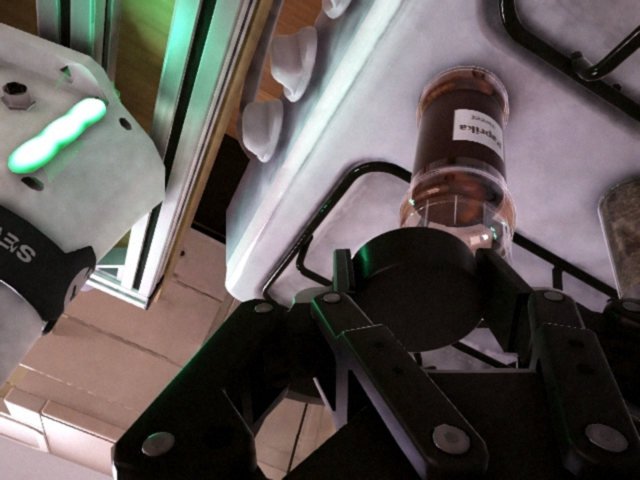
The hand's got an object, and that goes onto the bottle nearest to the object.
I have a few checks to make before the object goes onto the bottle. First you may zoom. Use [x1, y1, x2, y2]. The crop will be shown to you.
[230, 90, 560, 420]
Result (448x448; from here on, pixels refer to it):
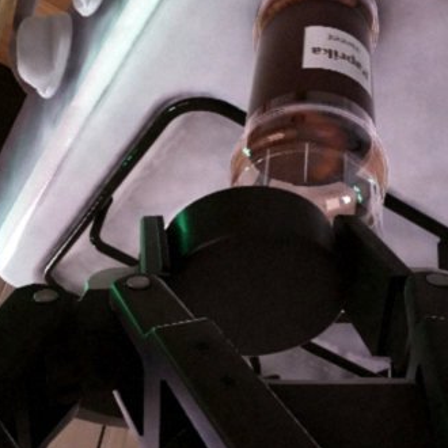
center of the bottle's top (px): (302, 232)
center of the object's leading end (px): (245, 252)
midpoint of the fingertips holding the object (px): (244, 242)
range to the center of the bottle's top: 18.5 cm
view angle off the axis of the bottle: 49.9 deg
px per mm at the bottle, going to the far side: 2.2
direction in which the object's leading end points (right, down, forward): [0.04, -0.64, 0.77]
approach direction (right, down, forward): [0.23, -0.73, 0.64]
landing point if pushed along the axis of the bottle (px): (248, 225)
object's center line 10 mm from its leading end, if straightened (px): (241, 281)

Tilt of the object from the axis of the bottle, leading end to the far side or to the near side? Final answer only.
far side

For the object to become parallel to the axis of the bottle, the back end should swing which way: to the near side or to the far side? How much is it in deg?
7.9 deg to the far side

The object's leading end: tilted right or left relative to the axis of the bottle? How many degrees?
12.0 deg left

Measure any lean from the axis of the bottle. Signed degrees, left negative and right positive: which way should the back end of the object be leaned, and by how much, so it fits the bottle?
-12.0°
